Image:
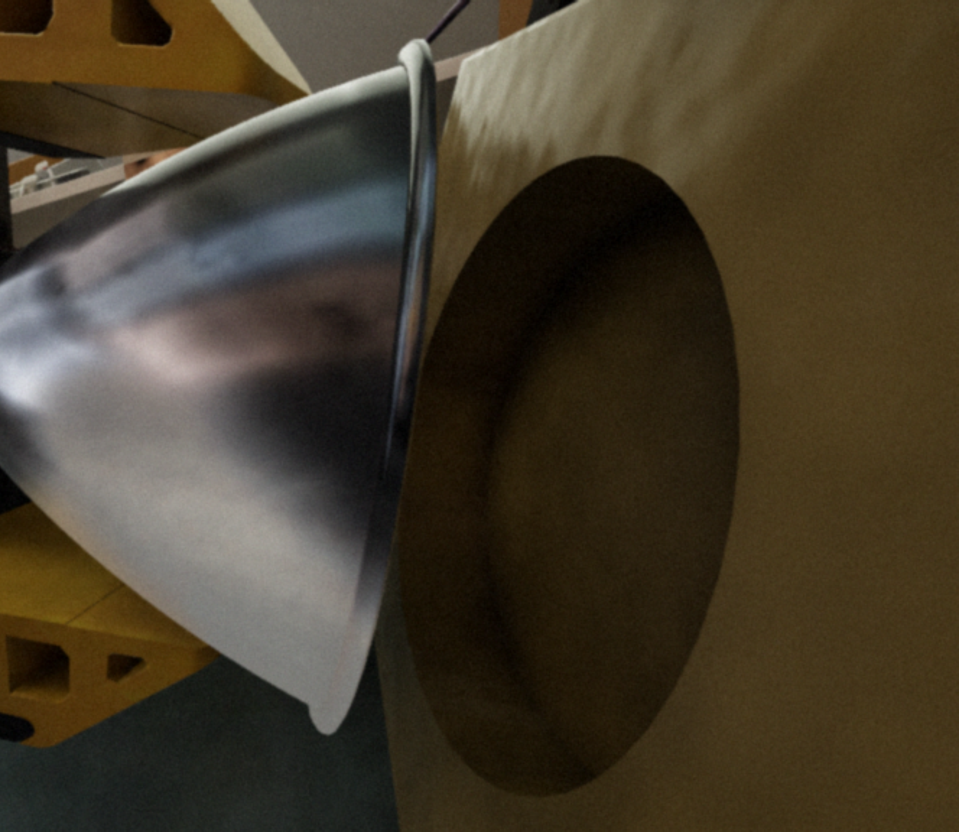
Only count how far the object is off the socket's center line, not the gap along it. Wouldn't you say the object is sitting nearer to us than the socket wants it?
Yes
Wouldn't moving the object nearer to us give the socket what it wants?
No
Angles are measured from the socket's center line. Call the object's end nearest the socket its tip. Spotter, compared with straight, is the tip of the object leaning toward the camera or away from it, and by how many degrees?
Toward the camera, 4°
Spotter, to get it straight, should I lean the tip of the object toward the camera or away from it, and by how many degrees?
Away from the camera, 4°
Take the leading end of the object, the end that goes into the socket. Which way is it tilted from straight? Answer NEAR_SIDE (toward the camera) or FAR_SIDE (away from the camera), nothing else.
NEAR_SIDE
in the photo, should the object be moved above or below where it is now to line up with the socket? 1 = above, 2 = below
2
